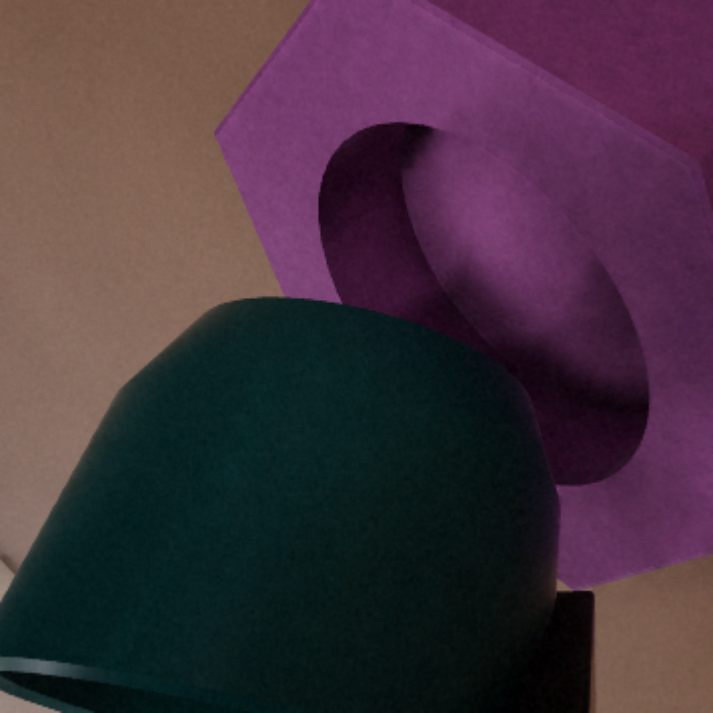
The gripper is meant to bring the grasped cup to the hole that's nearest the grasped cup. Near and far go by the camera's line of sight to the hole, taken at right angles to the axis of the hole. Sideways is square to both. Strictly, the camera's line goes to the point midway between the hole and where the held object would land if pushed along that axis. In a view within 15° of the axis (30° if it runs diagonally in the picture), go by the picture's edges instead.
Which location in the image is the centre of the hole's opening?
(472, 313)

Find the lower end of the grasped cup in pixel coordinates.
(364, 376)

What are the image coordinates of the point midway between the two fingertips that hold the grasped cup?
(509, 665)

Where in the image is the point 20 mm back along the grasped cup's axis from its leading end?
(321, 527)

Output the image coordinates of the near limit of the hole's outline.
(577, 228)

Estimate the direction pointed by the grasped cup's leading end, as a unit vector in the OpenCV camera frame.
[0.19, -0.86, 0.47]

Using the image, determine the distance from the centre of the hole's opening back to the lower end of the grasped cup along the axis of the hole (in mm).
18

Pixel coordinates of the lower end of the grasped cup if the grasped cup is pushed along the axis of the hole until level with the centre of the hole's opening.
(456, 301)

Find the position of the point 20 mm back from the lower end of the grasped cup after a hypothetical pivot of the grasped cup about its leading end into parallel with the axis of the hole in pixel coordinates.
(247, 472)

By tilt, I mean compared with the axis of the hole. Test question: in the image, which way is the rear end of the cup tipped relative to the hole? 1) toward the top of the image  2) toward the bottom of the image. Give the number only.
2

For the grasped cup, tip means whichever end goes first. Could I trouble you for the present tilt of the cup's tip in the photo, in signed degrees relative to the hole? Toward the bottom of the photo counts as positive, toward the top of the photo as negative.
-33°

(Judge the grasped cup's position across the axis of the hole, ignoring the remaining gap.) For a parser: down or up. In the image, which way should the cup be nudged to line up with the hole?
down

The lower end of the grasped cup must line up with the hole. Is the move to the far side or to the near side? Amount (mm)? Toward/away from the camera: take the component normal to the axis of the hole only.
1 mm to the near side

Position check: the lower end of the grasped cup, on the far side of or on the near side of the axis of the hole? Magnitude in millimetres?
1 mm to the far side
